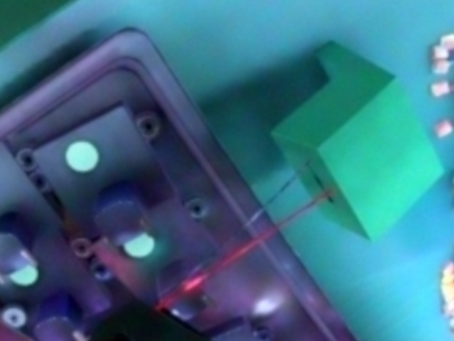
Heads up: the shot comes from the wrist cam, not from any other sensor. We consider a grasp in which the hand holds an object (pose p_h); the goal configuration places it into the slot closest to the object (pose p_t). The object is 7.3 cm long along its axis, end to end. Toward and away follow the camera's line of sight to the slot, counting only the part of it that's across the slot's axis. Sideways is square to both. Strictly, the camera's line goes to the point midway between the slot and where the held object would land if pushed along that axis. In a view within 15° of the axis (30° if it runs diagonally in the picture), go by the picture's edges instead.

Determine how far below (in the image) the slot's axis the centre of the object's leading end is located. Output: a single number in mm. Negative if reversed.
-1.5

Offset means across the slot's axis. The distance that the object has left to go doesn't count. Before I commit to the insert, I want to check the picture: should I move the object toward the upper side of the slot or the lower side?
Move it toward the lower side in the picture.

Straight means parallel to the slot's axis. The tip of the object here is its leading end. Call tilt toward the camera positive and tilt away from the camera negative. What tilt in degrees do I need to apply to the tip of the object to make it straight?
-9°

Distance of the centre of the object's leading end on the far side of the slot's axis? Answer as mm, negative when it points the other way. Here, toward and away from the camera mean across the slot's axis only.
-8.4

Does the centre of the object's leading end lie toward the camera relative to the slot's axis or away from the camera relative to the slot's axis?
toward

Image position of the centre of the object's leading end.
(321, 176)

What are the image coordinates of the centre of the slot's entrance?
(320, 184)

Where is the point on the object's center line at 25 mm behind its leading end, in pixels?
(247, 235)

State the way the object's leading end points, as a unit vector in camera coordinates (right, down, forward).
[0.79, -0.59, 0.18]

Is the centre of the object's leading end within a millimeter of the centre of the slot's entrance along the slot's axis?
yes

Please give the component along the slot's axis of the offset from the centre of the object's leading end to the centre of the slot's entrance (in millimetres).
0.7

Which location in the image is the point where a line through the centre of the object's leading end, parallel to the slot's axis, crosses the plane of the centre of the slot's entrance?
(323, 174)

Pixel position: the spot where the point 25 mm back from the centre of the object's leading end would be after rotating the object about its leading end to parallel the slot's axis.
(249, 237)
